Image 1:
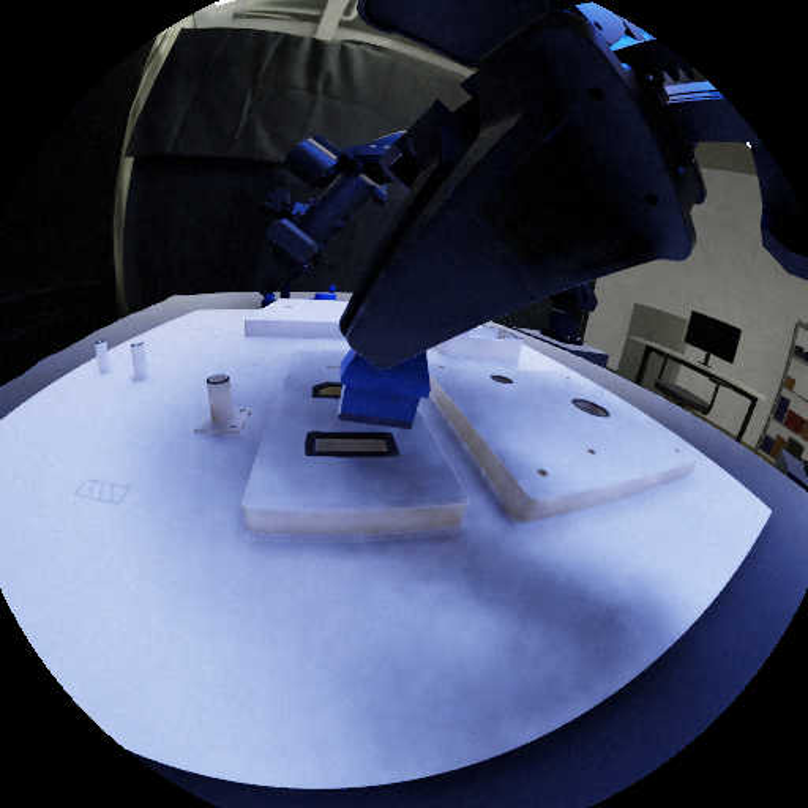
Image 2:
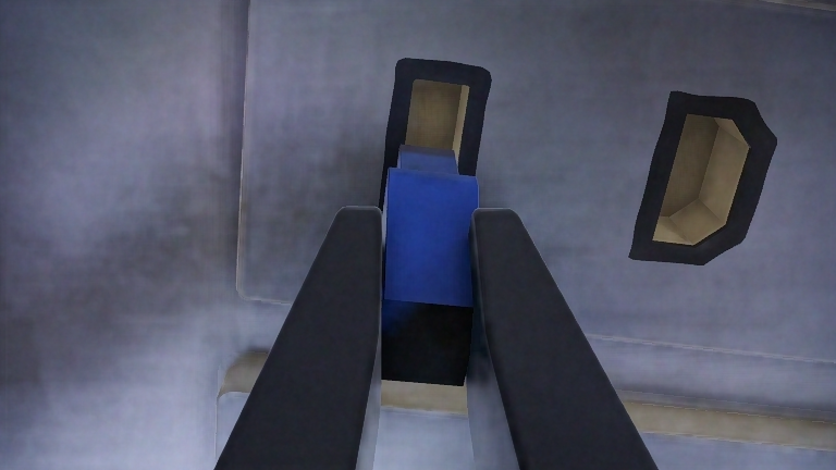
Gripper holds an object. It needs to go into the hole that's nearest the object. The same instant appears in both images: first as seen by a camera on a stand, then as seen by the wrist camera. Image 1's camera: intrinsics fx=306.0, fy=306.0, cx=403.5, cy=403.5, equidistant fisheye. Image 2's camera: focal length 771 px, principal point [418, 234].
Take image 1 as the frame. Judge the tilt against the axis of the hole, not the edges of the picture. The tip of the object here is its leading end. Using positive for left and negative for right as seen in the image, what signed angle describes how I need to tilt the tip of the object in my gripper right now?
-7°
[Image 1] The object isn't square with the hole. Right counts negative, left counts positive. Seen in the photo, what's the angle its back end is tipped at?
-7°
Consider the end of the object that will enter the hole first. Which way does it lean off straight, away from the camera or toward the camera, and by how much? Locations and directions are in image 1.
Toward the camera, 3°
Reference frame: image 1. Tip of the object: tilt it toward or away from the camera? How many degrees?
Away, 3°
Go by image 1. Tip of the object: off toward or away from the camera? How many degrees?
Toward, 3°
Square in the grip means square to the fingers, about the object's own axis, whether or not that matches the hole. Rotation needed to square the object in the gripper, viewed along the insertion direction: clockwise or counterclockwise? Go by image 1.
Counterclockwise
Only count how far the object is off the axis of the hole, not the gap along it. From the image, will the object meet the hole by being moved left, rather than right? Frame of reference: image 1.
Yes
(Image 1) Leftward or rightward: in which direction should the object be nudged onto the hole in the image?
Leftward
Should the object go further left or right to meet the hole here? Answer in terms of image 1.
left
